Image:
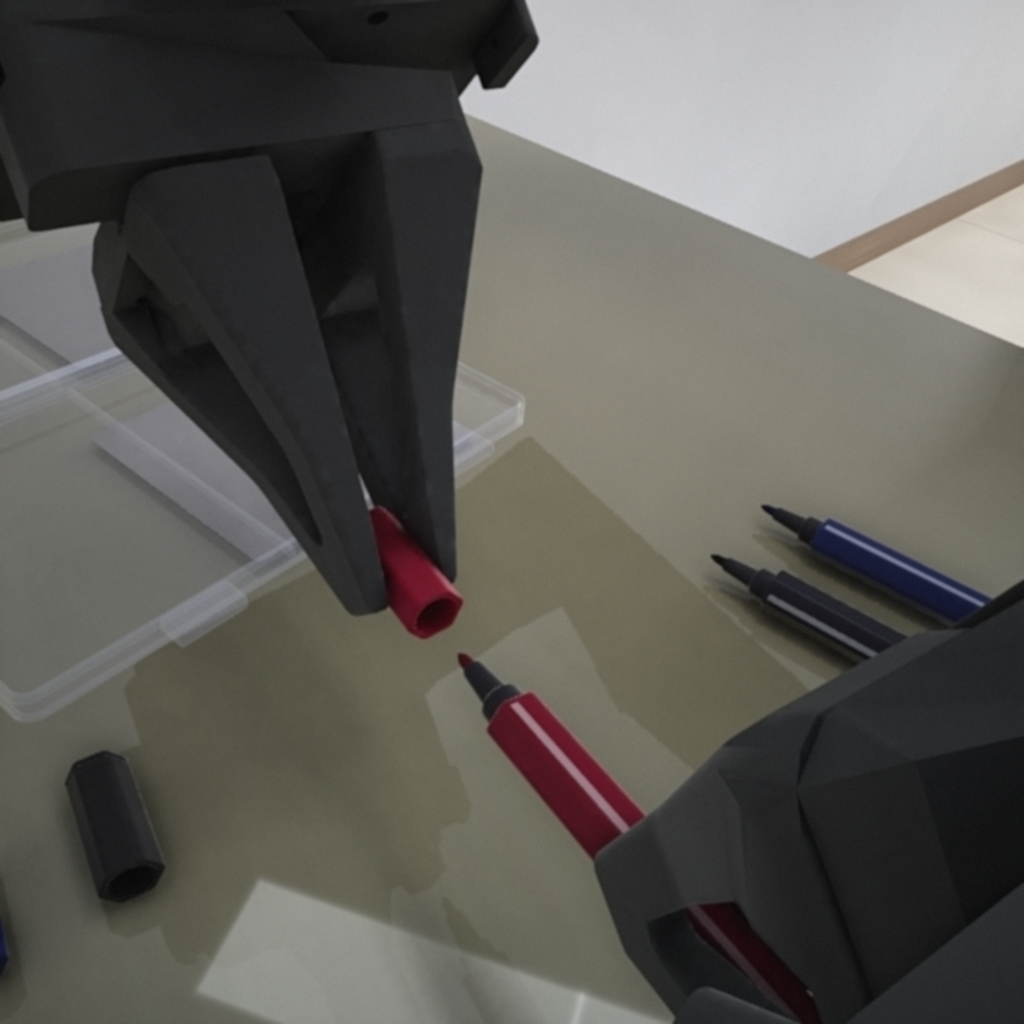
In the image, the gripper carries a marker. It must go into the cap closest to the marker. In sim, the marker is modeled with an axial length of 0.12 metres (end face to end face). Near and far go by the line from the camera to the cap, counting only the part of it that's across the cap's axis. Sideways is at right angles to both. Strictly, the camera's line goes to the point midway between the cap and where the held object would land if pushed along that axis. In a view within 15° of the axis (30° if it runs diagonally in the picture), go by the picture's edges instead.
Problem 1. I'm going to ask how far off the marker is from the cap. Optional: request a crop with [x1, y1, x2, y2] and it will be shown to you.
[360, 530, 600, 770]
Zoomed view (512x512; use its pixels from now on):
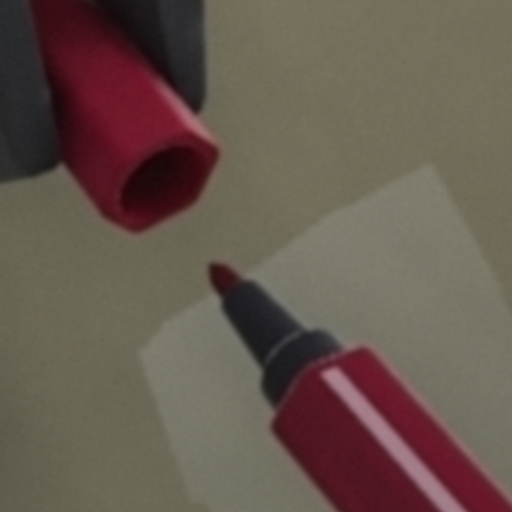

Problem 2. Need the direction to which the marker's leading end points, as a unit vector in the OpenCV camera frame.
[-0.55, -0.49, 0.67]

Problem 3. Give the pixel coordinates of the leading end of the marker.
(210,263)

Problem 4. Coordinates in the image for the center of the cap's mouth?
(162,183)

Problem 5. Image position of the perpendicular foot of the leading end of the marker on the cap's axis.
(209,244)

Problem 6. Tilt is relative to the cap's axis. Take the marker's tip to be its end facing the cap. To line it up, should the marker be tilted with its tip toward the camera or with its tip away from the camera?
Tilt it 6° with its tip toward the camera.

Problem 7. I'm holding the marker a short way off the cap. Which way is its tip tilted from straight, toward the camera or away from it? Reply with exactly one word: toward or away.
away

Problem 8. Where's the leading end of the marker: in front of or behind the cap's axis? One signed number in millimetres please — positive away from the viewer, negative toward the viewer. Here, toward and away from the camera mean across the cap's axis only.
2.3

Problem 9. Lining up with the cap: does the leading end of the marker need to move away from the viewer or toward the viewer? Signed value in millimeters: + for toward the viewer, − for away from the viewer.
2.3

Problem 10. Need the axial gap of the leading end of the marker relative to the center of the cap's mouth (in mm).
7.6 mm

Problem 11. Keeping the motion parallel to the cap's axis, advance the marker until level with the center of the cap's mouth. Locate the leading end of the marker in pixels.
(163,203)
